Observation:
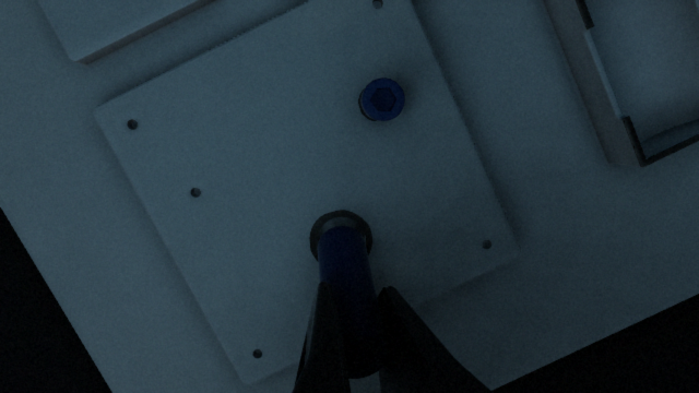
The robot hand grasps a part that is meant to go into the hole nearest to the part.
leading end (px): [341, 245]
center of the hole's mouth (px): [341, 241]
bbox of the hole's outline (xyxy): [316, 217, 365, 264]
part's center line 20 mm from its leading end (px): [346, 282]
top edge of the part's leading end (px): [341, 225]
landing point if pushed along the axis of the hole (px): [340, 241]
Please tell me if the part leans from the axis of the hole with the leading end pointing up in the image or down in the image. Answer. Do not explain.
up
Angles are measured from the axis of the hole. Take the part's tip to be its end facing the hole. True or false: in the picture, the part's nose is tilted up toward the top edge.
True
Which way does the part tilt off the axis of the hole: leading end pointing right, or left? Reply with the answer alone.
left
